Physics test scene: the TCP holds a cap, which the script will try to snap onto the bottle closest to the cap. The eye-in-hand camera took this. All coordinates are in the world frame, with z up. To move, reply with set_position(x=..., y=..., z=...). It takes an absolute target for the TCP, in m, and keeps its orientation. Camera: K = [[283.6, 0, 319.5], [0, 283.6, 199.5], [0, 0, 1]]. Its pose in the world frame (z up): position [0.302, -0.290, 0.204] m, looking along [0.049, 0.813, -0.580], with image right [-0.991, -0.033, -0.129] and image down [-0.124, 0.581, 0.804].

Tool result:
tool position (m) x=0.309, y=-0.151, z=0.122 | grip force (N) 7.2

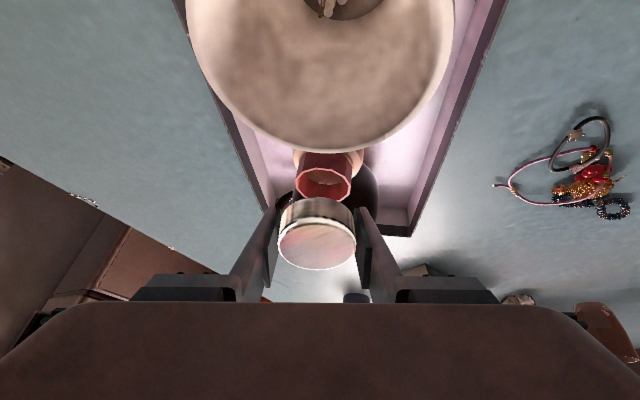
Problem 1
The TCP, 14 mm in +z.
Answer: set_position(x=0.309, y=-0.151, z=0.136)
